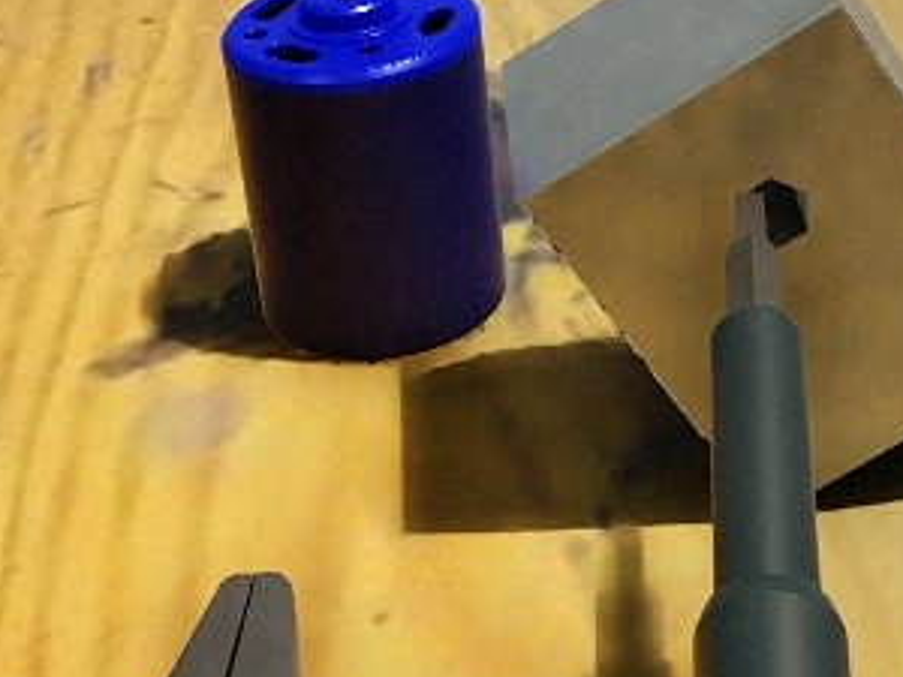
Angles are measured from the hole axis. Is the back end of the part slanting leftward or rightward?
It slants leftward.

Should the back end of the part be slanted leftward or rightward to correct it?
It should be slanted rightward.

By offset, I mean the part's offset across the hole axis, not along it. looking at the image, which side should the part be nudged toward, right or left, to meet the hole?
right

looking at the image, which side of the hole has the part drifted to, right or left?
left

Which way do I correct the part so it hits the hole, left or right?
right

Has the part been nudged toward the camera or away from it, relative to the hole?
Toward it

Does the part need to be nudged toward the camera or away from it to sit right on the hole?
Away from it

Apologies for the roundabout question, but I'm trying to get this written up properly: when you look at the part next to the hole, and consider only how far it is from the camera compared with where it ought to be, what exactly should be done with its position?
Move it farther from the camera

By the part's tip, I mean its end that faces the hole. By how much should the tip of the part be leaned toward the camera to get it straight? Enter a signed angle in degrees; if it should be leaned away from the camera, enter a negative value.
-7°
